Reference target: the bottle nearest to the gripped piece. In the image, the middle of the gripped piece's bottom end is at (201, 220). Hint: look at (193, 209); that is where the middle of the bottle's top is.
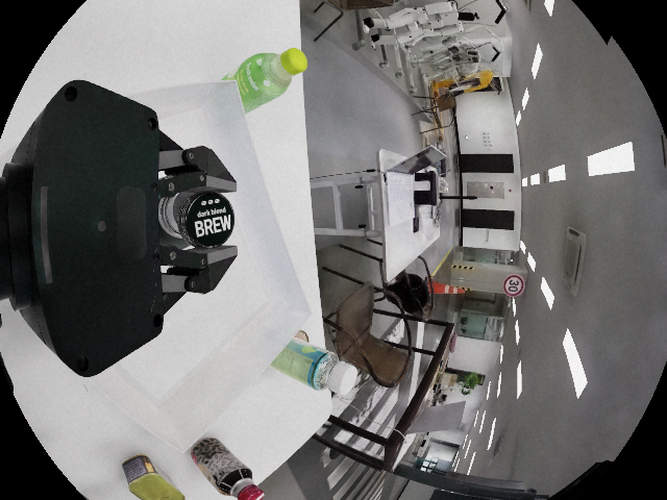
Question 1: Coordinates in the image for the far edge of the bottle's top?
(213, 207)
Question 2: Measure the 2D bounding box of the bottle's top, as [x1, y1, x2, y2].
[173, 186, 213, 232]
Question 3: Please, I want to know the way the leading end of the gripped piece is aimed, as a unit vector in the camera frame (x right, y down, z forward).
[-0.81, -0.08, 0.58]
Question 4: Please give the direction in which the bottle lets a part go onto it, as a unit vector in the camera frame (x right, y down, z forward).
[-0.82, -0.07, 0.57]
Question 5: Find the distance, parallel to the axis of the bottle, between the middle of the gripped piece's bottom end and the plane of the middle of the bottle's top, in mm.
9.7 mm
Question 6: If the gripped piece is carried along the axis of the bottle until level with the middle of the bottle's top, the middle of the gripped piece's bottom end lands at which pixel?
(196, 220)
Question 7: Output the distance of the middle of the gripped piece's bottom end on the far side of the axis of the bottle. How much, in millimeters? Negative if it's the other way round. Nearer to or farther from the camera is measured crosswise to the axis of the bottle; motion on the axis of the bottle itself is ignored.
1.2
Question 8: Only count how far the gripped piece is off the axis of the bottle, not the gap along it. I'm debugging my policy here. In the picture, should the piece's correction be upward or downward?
Upward
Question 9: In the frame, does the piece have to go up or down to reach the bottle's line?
It has to go up in the frame.
